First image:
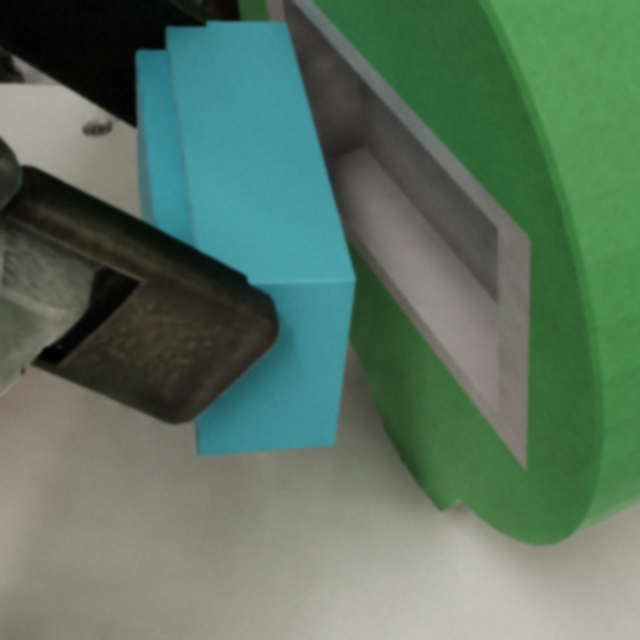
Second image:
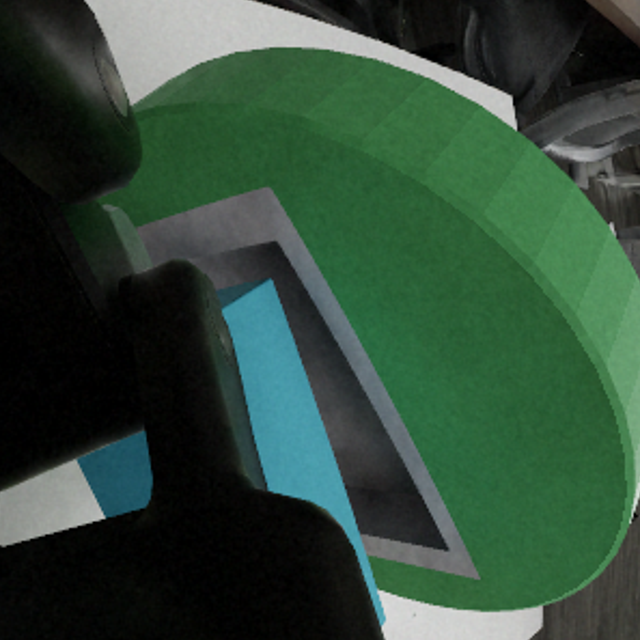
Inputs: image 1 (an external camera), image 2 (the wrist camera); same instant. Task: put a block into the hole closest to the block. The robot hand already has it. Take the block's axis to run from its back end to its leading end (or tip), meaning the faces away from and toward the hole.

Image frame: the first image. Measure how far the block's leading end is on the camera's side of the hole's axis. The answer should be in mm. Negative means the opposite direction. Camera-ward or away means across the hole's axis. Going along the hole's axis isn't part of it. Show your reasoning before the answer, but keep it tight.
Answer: The first image: leading end at (309, 221), hole at (385, 193)
The second image: leading end at (259, 469), hole at (298, 415)
Let g be the gap along the axis, d the offset away from the first image's camera, and s the offset downward in the first image
s ≈ 0.0 mm
In the first image it looks 12.3 mm out along the axis: 0.95 g + 0.31 d = 12.3
In the second image it looks 0.2 mm across the axis (right is positive): -1.0 d + 0.09 s = 0.2
Solving: g = 13.0 mm, d = -0.2 mm
Answer: +0.2

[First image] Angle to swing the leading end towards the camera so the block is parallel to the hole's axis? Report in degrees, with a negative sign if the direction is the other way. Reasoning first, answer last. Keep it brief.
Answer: If it were straight, the block would be seen about 75° from end-on
It's seen about 81° from end-on
Its back end leans 81 - 75 = 6° farther from the camera, so its leading end points closer to the camera
Answer: -6

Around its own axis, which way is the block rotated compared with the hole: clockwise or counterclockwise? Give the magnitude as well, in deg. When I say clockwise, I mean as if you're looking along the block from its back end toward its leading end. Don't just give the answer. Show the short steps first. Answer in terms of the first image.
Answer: Across its leading end, its midline runs from (301, 299) to (317, 134)
Matched to the hole, that would run from (302, 299) to (317, 133)
So it's rolled about 1° clockwise
Answer: 1° clockwise

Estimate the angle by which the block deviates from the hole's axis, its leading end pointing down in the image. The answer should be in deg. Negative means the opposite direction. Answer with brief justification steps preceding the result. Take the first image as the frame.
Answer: Leading end at (309, 221)
20 mm back along its center line: (174, 224)
If it were straight, that would be at (184, 267)
The difference has a component of 43.5 px up in the image
At about 6.86 px/mm, that's 43.5 / 6.86 = 6.3 mm
Its back end leans asin(6.3 / 20) = 18° that way, so its leading end points down in the image
Answer: +18
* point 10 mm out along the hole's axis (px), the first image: (326, 214)
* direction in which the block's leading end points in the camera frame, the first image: [0.96, -0.05, 0.29]
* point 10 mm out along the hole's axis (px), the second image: (268, 456)
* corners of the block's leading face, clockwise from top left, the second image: (124, 313), (271, 276), (387, 620), (250, 602)
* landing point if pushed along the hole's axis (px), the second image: (299, 416)
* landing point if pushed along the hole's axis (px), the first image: (385, 193)
